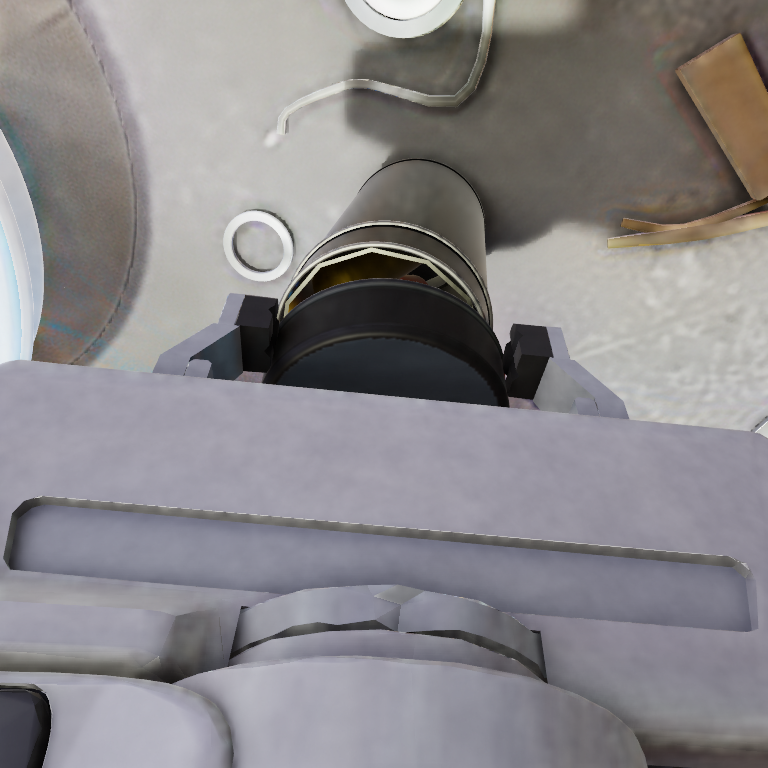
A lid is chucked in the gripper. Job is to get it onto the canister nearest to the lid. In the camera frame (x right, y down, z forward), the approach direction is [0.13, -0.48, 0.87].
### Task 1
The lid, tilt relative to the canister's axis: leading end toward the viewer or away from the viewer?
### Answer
toward
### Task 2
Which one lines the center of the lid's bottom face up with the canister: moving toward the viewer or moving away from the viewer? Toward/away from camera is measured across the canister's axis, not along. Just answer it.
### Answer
toward
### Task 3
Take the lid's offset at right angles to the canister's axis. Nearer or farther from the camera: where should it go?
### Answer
nearer
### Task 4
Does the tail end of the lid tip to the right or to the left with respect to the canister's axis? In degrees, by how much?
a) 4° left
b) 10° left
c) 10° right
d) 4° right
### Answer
c
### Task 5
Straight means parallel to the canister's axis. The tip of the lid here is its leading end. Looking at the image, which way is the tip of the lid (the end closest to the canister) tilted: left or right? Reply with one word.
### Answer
left
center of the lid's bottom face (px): [384, 377]
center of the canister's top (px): [379, 350]
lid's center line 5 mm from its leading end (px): [384, 387]
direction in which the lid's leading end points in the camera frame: [0.02, -0.69, 0.73]
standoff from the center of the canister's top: 13 mm
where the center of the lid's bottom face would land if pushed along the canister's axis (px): [389, 361]
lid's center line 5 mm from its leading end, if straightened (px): [382, 384]
